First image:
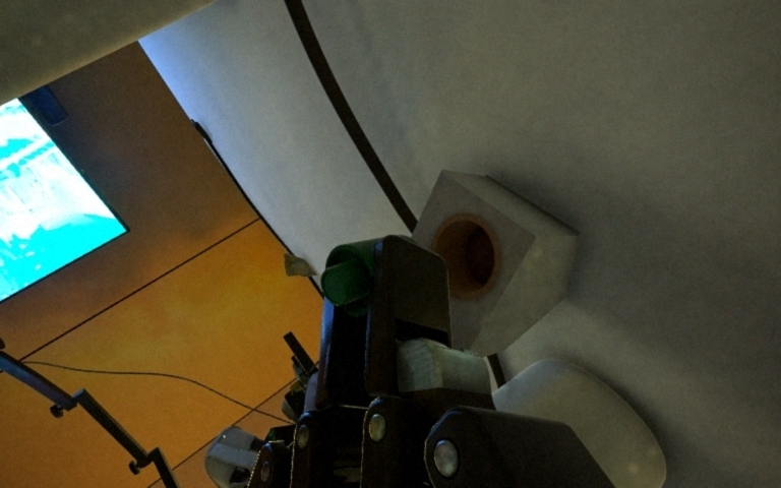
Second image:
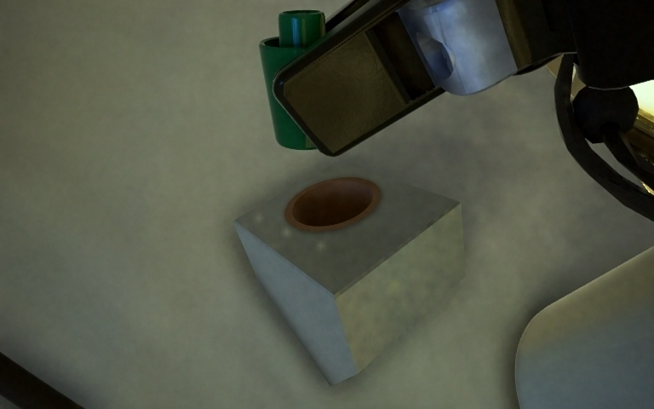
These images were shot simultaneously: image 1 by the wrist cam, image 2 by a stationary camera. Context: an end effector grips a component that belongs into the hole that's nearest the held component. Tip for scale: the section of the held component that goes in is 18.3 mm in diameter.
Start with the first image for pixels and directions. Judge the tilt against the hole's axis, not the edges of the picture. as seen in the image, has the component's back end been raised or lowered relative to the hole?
it's been lowered.
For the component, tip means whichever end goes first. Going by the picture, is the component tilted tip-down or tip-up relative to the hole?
tip-up
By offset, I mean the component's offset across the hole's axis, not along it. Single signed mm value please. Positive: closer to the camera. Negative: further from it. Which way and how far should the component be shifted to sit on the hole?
4.6
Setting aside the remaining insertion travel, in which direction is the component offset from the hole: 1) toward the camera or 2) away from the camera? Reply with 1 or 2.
2
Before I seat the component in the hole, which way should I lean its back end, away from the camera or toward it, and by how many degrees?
Away from the camera, by 3 degrees.
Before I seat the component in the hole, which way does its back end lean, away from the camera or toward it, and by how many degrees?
Toward the camera, by 3 degrees.
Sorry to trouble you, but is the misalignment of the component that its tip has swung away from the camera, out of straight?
Yes
